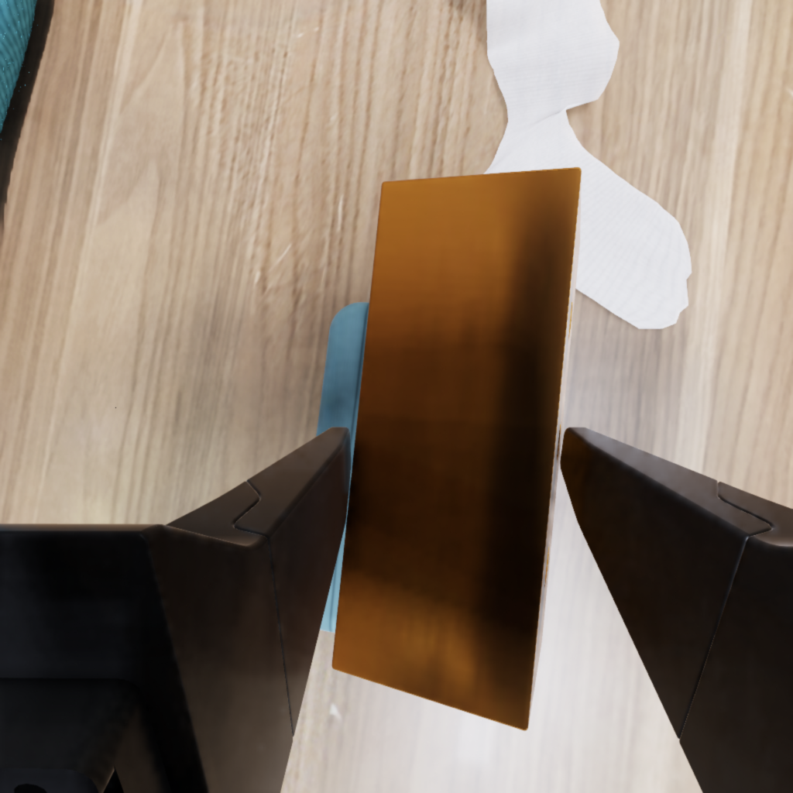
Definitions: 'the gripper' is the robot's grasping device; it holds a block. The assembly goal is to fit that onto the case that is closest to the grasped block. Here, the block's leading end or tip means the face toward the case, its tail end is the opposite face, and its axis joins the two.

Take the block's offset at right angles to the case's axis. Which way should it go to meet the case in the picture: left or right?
Left
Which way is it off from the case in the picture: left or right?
Right
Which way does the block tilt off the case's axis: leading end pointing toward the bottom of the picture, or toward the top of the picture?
Up
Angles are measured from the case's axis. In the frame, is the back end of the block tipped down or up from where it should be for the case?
down
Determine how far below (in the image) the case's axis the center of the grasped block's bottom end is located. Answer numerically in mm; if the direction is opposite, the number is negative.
-13
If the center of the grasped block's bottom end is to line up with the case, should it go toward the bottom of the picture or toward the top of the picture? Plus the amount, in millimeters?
13 mm down
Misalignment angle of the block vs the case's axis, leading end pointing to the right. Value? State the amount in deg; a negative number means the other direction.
15
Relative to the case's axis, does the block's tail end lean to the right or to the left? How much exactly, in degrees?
15° left
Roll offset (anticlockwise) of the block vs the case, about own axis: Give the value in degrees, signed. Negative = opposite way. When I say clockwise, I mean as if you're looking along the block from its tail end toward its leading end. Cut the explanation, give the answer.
0
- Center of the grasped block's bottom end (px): (483, 430)
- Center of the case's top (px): (420, 471)
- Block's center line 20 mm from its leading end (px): (468, 432)
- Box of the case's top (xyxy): [297, 304, 543, 654]
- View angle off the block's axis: 10°
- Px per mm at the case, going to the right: 3.0
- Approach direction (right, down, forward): [0.09, 0.09, 0.99]
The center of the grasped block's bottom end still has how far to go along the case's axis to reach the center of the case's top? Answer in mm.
Can't tell exactly from nearly end-on: about 22 to 40 mm. A look from the side would settle it.
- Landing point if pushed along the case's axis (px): (476, 432)
